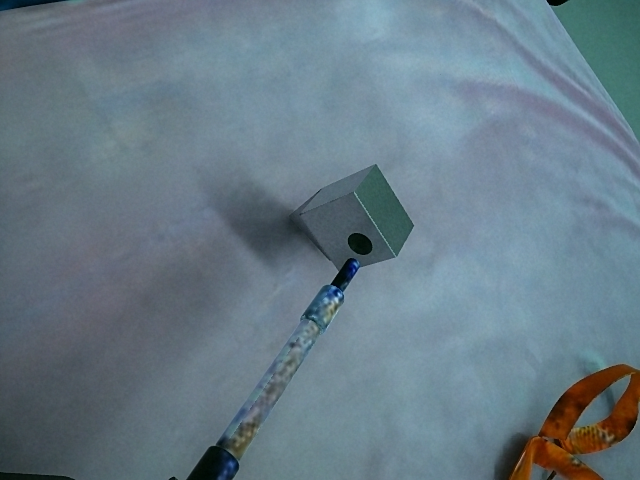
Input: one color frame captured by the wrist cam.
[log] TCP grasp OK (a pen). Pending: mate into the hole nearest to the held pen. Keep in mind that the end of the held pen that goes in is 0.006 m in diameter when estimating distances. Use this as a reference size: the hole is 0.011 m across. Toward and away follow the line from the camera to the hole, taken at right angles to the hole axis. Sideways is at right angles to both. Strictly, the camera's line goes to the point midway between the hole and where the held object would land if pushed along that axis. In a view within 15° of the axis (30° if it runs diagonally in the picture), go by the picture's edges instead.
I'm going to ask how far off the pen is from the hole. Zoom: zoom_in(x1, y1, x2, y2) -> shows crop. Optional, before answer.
zoom_in(300, 210, 410, 320)
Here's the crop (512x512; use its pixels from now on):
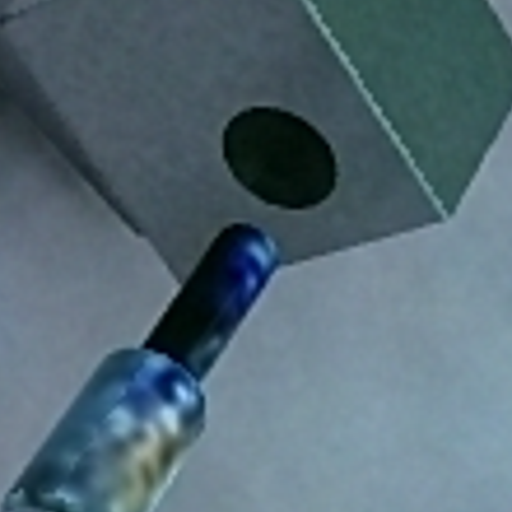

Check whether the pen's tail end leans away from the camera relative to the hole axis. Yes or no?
yes

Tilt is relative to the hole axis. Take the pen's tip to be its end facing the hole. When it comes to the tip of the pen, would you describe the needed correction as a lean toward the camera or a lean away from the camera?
Away

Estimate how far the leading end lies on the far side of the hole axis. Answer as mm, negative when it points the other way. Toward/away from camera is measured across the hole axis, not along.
3.2

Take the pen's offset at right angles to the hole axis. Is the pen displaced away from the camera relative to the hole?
Yes

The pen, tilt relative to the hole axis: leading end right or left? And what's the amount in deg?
0°
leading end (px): (251, 245)
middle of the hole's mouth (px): (279, 158)
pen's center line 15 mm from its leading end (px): (177, 355)
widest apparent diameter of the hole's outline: 125 px
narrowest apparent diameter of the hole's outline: 90 px
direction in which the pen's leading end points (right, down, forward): [0.45, -0.58, 0.68]

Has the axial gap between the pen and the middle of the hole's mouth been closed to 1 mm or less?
no
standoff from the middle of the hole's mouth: 7.8 mm
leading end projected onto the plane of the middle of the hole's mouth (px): (285, 193)
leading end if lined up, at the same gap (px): (244, 210)
